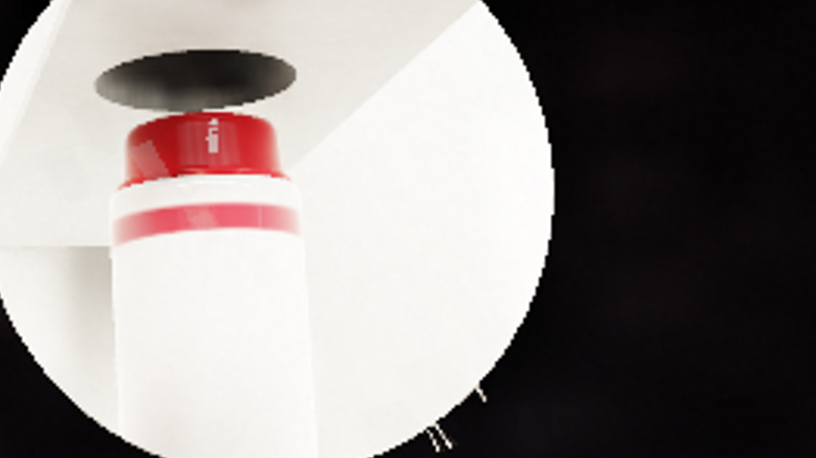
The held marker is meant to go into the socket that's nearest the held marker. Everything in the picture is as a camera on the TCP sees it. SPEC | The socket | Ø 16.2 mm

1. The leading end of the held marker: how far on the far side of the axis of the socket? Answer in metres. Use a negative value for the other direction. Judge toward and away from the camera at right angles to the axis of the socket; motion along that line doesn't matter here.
0.0034
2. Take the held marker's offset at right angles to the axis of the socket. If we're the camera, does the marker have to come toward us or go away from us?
toward us
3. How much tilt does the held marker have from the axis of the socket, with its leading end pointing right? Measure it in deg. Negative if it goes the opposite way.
0.5
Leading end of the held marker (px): [201, 128]
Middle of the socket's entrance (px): [196, 82]
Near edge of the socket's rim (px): [193, 49]
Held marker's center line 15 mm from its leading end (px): [212, 310]
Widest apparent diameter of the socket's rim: 204 px
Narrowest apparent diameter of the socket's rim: 62 px
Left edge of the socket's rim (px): [94, 88]
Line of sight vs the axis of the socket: 72.5°
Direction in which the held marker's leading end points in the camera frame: [-0.07, -0.98, 0.20]
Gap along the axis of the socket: 0.0028 m
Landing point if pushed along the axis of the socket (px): [199, 94]
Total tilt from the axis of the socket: 1.3°
